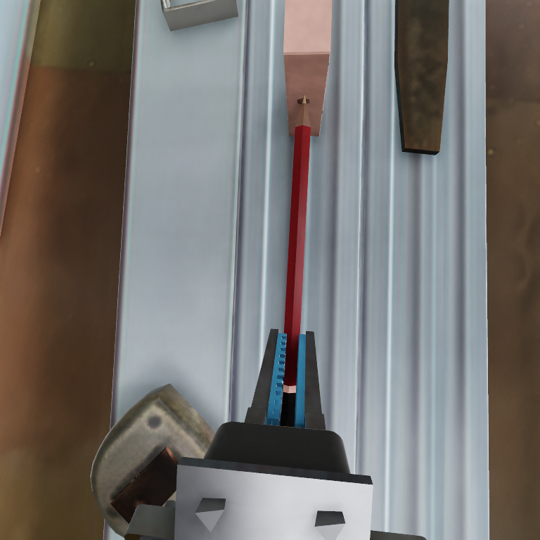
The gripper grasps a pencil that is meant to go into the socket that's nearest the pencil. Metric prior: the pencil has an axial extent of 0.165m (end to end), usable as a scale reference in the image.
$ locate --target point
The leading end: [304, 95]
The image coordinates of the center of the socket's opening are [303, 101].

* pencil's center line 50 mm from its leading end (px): [299, 201]
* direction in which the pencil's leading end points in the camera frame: [0.06, -1.00, 0.06]
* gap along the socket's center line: 1.2 mm
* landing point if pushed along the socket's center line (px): [304, 93]
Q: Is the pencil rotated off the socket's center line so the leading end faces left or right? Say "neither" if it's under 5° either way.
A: neither
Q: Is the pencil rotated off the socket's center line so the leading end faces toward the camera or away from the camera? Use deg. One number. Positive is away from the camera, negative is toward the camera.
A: +1
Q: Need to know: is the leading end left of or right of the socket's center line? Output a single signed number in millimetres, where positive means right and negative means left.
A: +0.5
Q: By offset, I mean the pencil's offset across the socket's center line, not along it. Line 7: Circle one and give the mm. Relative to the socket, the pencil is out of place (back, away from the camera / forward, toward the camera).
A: Forward, toward the camera, 7.3 mm
